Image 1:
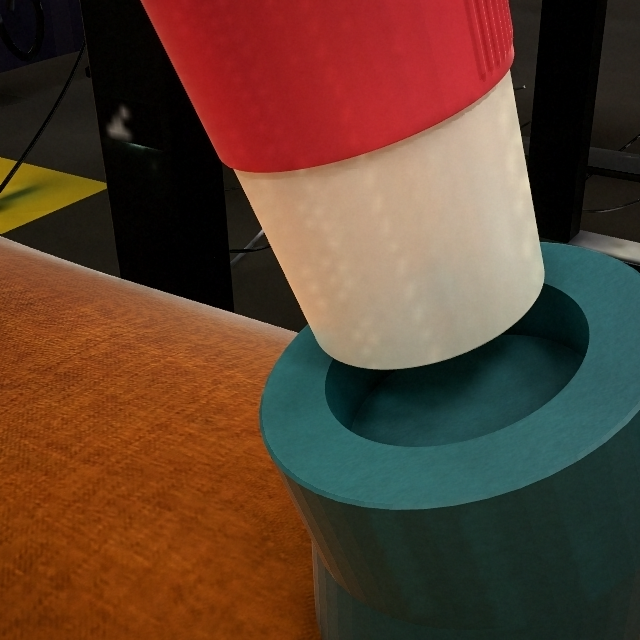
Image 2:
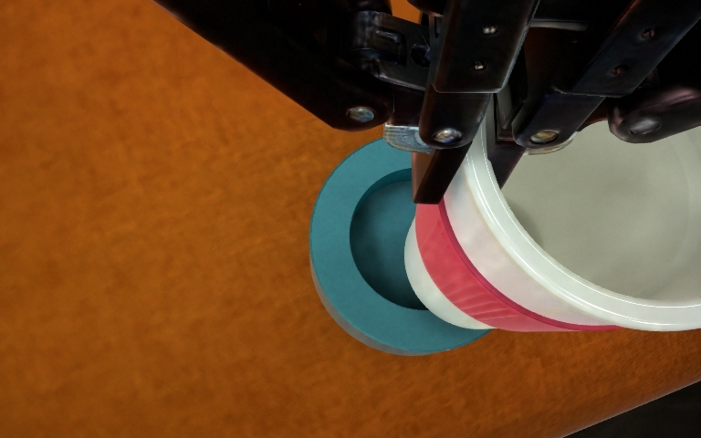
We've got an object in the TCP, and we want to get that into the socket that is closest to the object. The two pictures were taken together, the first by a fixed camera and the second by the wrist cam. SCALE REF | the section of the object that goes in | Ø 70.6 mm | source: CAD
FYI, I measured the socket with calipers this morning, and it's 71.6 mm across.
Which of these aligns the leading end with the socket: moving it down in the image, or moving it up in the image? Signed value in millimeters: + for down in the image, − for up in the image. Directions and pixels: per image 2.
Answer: -10.7

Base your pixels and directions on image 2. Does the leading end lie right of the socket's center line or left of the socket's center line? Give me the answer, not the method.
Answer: right

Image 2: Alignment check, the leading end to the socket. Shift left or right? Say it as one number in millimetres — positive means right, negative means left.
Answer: -24.4

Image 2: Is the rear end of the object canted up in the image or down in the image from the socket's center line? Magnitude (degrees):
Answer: down, 1°

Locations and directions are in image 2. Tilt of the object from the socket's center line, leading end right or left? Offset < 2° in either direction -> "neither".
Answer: neither
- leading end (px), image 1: [426, 297]
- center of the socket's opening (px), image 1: [451, 353]
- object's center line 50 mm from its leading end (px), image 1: [376, 142]
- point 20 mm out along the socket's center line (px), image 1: [431, 292]
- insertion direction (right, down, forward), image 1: [0.33, 0.80, 0.50]
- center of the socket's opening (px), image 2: [422, 236]
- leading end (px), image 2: [474, 257]
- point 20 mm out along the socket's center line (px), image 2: [429, 226]
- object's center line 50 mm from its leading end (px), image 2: [505, 235]
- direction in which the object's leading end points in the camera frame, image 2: [-0.06, 0.24, 0.97]
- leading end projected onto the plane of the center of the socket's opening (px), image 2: [472, 258]
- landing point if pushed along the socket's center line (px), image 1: [429, 305]
